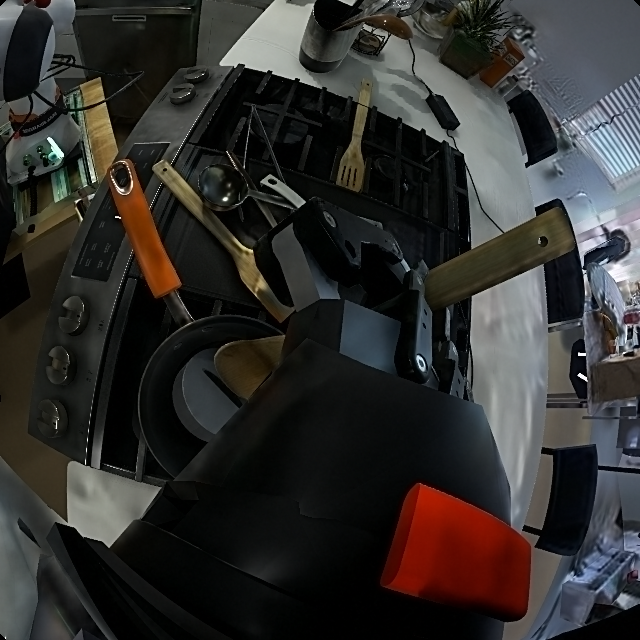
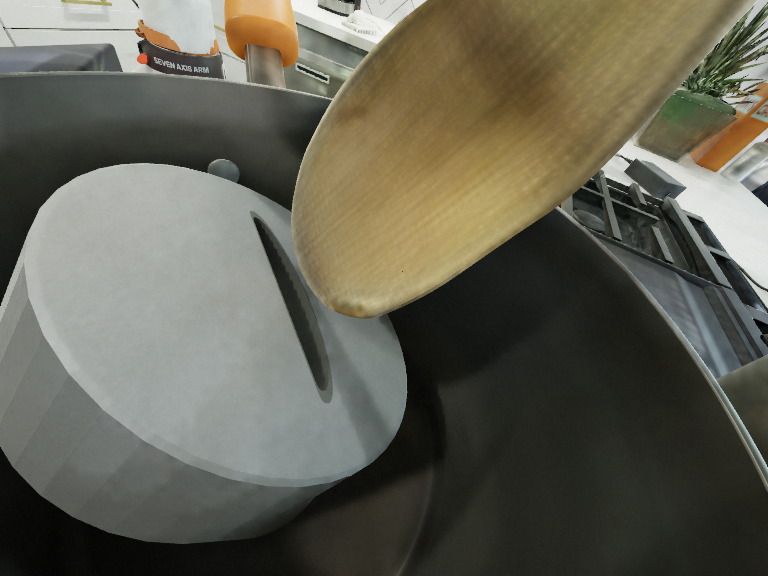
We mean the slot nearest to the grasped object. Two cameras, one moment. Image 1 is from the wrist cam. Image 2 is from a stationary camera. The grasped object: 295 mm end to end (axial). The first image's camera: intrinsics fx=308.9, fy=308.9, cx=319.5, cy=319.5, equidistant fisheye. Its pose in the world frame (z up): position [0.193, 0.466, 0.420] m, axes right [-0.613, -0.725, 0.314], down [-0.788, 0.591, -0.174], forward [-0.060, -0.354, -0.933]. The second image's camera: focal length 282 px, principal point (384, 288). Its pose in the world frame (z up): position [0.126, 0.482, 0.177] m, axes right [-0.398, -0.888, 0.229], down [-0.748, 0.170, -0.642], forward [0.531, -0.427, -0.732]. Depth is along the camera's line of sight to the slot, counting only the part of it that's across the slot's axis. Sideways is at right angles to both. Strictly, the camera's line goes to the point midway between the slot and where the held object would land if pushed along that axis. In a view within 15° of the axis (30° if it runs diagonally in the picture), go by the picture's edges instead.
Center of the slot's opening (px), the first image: (227, 391)
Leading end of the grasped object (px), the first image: (225, 381)
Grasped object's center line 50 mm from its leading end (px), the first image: (257, 368)
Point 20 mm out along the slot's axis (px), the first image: (237, 384)
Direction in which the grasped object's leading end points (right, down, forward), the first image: [-0.75, 0.36, 0.55]
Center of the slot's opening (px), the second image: (293, 290)
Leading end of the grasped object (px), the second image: (302, 260)
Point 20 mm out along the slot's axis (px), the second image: (339, 242)
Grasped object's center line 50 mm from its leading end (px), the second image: (445, 130)
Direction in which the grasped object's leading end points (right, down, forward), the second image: [-0.74, 0.51, 0.43]
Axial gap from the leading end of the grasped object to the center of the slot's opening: 5.3 mm
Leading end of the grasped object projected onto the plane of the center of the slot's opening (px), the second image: (291, 272)
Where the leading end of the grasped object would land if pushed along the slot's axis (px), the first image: (223, 383)

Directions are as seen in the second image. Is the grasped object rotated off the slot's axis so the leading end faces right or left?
Left

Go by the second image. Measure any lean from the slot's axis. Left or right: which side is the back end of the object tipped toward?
Right

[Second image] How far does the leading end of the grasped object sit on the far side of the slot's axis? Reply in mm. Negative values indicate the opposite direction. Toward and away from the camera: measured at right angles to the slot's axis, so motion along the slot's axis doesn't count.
7.1

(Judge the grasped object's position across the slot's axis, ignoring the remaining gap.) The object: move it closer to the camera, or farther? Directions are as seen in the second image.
Closer

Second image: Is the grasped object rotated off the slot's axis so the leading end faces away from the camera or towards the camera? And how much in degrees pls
Away, 7°

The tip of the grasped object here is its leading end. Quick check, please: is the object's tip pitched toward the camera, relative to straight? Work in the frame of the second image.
No

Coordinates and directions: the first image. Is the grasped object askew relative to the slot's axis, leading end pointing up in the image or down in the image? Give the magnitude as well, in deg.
Up, 8°

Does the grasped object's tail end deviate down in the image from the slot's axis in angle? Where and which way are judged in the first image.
Yes
